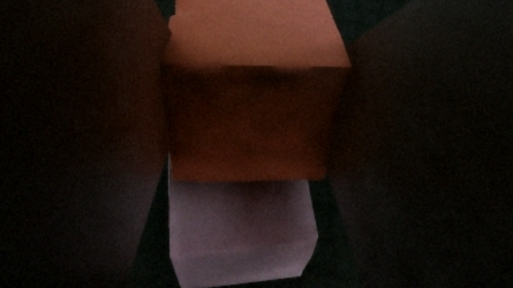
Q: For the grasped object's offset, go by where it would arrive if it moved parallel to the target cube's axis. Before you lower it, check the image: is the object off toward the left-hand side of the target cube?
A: No
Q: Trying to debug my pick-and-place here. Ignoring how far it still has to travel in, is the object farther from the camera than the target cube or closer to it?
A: Farther
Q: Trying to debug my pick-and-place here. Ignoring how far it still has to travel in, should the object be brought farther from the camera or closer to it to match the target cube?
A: Closer
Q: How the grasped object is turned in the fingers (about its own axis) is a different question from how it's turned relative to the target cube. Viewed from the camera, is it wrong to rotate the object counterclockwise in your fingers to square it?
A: Yes
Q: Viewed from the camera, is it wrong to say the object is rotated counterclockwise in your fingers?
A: No
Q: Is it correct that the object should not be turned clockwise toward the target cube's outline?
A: Yes
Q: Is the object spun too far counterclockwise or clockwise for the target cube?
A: Clockwise
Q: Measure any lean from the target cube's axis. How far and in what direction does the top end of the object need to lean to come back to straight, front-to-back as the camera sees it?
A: 14° toward the camera
